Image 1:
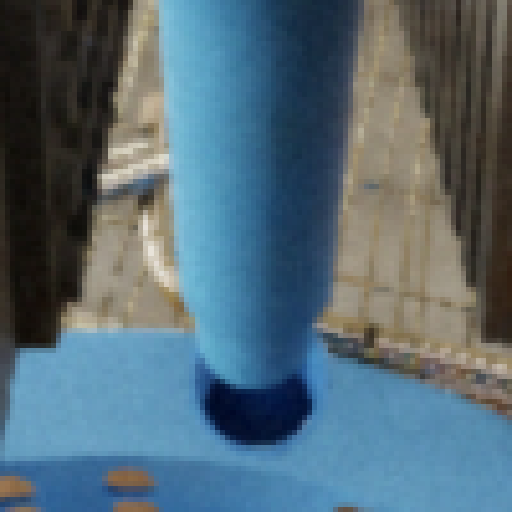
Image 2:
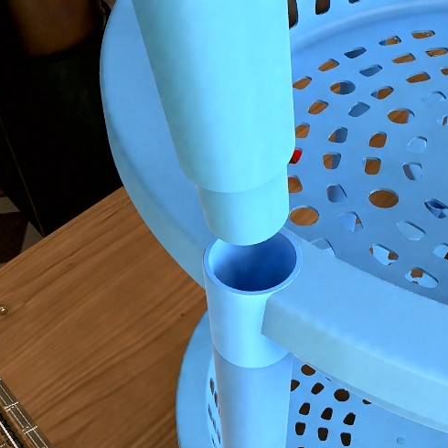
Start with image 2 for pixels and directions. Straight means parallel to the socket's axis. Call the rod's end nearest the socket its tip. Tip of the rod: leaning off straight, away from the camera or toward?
Away
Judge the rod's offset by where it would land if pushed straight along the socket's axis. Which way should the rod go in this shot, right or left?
It should go right.
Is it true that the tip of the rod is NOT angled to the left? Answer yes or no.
yes
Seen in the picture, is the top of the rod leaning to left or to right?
left
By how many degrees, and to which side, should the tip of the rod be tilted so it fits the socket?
6° to the left
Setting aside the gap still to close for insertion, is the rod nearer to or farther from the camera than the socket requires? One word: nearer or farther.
nearer
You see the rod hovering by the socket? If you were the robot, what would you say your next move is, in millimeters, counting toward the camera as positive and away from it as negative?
-3 mm
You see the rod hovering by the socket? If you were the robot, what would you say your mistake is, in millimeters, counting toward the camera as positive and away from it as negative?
+3 mm
